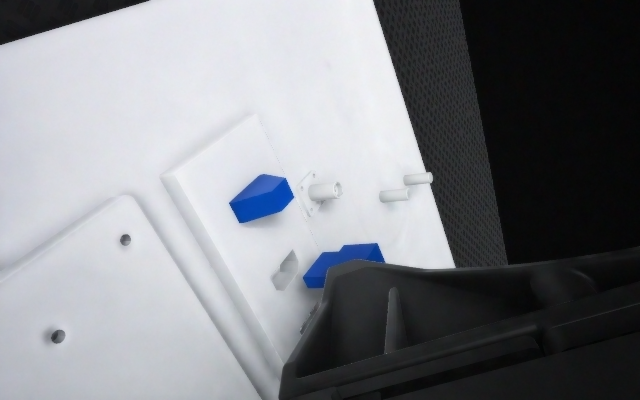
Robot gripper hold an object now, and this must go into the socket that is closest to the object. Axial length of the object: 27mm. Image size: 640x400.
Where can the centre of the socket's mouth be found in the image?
(286, 272)
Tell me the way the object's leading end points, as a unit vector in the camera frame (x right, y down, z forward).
[-0.78, 0.11, 0.61]
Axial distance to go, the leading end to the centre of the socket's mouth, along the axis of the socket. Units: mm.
11.6 mm
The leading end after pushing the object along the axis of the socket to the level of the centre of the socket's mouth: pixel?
(294, 272)
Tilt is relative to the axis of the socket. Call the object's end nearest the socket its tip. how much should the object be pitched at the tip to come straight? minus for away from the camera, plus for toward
+3°
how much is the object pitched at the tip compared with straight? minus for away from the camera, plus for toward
-3°
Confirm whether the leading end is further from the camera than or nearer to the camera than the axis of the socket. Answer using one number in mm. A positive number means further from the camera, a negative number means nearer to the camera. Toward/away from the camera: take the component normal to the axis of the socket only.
5.5
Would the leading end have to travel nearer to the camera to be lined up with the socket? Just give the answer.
Yes
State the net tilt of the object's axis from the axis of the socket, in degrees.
3°
